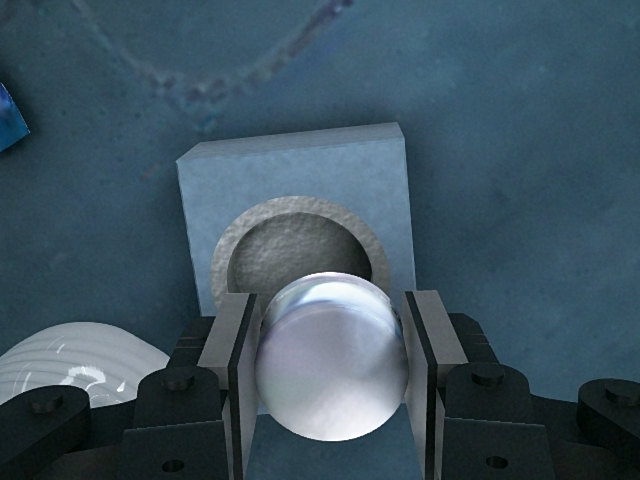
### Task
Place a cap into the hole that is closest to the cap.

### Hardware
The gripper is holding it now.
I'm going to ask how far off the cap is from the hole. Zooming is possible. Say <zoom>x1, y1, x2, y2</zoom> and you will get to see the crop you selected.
<zoom>190, 160, 510, 480</zoom>
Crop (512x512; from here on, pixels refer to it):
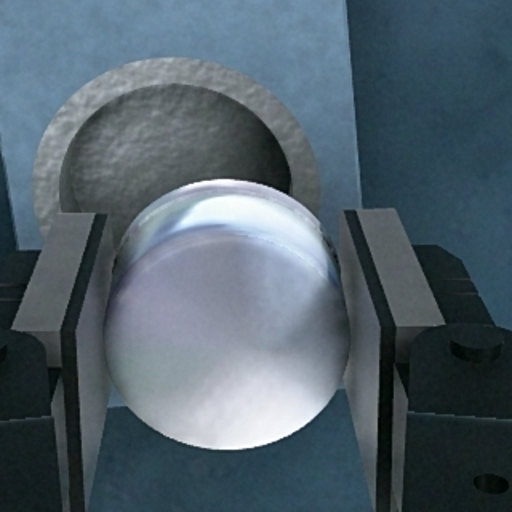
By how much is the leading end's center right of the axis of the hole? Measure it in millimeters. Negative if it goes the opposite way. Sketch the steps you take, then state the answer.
Leading end at (226, 278), hole at (175, 194)
Gap along the axis ≈ 22.2 mm
Pushed straight in, it lands at (230, 221)
Its miss has a component of 57.9 px right
Scale that way ≈ 6.59 px/mm
Offset = 57.9 / 6.59 = 8.8 mm
Answer: +8.8
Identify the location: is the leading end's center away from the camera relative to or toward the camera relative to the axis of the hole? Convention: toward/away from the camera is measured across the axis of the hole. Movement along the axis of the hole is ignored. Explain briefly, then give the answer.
Leading end at (226, 278), hole at (175, 194)
Gap along the axis ≈ 22.2 mm
Pushed straight in, it lands at (230, 221)
Its miss has a component of 18.8 px away from the camera
Scale that way ≈ 6.21 px/mm
Offset = 18.8 / 6.21 = 3.0 mm
Answer: away
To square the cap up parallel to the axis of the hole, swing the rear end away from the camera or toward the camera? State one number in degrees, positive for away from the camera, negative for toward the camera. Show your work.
If it were straight, the cap would be seen about 23° from end-on
It's seen about 25° from end-on
Its rear end leans 25 - 23 = 2° away from the camera, so its leading end points toward the camera
Answer: -2
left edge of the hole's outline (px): (59, 179)
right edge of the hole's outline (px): (291, 210)
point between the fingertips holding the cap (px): (226, 300)
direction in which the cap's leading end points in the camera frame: [0.02, -0.31, 0.95]
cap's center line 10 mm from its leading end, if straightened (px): (224, 310)
